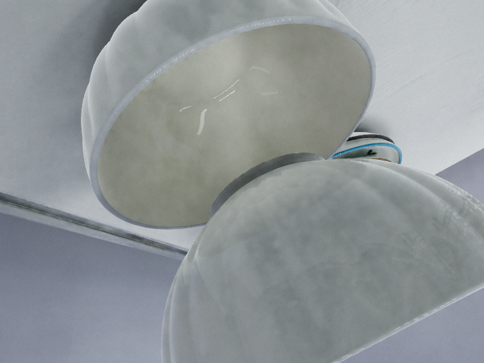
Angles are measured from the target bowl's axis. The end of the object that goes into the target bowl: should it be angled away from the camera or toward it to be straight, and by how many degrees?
Toward the camera, 4°
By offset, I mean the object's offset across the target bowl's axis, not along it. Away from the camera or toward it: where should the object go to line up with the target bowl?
Toward it
